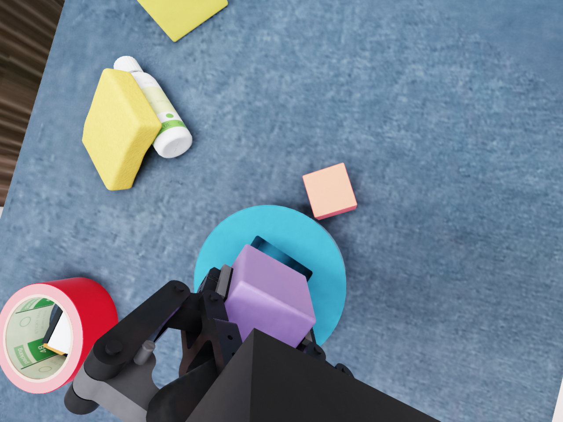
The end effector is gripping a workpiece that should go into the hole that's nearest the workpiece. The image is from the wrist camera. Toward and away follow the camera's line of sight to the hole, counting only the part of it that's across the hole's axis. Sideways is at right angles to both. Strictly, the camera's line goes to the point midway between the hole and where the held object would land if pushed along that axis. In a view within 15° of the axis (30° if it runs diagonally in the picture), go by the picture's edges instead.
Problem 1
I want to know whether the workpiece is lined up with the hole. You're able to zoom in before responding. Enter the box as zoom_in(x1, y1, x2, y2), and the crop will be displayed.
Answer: zoom_in(200, 190, 370, 360)
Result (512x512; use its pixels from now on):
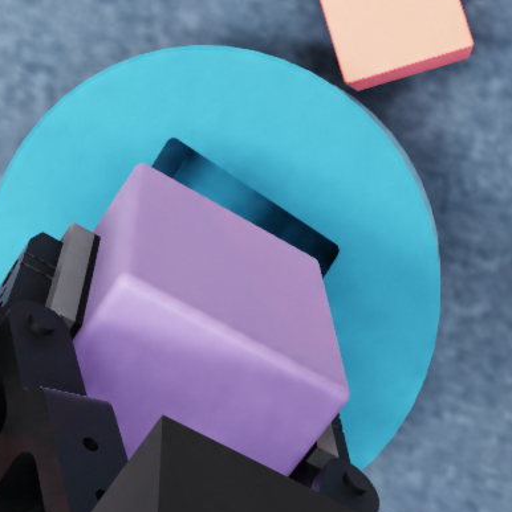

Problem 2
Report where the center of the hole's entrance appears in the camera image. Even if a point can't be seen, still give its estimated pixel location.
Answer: x=198, y=280

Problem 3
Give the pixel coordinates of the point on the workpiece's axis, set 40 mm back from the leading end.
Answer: x=167, y=402

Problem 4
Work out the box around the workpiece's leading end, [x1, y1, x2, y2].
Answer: [28, 157, 320, 416]

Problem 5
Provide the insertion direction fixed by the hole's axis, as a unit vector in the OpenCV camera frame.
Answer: [0.20, 0.08, 0.98]

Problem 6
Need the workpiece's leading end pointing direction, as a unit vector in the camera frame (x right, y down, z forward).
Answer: [-0.05, -0.30, 0.95]

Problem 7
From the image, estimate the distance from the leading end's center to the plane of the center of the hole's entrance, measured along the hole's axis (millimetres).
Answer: 27.1 mm

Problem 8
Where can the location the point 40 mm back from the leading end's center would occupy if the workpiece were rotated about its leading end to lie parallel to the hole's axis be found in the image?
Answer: x=117, y=326

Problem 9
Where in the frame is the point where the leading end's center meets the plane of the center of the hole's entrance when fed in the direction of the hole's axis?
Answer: x=201, y=277

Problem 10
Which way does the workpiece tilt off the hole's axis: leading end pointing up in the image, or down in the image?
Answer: Up

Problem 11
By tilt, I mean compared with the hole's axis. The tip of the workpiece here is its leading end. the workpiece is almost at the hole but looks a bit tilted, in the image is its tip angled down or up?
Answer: its tip is angled up.

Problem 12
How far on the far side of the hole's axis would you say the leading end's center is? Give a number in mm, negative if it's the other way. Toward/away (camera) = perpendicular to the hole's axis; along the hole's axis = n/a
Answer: -1.3

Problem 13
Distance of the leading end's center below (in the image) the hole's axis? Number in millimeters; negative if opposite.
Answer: -0.2

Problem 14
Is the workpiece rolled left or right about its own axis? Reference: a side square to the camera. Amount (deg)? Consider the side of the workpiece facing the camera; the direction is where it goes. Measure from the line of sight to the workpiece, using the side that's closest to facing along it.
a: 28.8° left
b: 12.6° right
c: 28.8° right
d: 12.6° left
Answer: c

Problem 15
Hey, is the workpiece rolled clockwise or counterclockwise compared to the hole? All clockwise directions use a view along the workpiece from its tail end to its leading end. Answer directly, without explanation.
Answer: Clockwise

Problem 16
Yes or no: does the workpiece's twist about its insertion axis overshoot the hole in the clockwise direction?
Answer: Yes

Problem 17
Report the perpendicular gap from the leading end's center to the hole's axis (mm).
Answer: 1.3 mm
